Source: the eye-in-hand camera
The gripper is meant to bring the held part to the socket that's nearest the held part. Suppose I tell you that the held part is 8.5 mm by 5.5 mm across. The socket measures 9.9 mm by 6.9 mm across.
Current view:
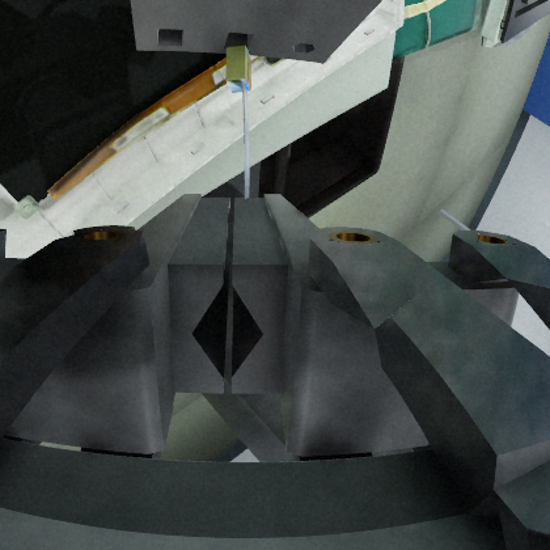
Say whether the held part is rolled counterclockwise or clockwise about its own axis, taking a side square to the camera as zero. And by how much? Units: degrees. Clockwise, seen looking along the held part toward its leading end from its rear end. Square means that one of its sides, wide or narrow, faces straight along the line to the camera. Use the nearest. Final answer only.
12° counterclockwise

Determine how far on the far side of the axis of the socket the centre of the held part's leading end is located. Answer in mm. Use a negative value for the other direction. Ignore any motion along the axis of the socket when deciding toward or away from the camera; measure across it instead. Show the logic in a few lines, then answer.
Leading end at (239, 52), socket at (238, 41)
Gap along the axis ≈ 0.6 mm
Pushed straight in, it lands at (239, 50)
Its miss has a component of 9.1 px farther from the camera
Scale that way ≈ 1.55 px/mm
Offset = 9.1 / 1.55 = 5.9 mm
Final answer: +5.9

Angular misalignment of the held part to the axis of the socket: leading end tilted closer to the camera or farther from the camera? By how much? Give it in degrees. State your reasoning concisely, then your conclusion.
If it were straight, the held part would be seen about 64° from end-on
It's seen about 59° from end-on
Its rear end leans 64 - 59 = 5° closer to the camera, so its leading end points farther from the camera
Final answer: 5° farther

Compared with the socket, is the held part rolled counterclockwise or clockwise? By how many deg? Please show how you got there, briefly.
Across its leading end, its midline runs from (229, 53) to (248, 51)
Matched to the socket, that would run from (229, 51) to (248, 53)
So it's rolled about 22° counterclockwise
Final answer: 22° counterclockwise

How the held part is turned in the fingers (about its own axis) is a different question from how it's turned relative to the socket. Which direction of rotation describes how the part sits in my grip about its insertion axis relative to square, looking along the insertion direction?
Counterclockwise

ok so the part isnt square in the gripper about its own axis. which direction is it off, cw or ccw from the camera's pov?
ccw

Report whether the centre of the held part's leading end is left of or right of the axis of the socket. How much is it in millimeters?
0.2 mm right

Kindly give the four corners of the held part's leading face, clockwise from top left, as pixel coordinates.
(226, 45), (245, 43), (251, 58), (233, 60)

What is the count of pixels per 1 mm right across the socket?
3.6

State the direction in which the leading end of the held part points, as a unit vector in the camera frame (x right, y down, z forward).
[0.01, -1.00, 0.08]
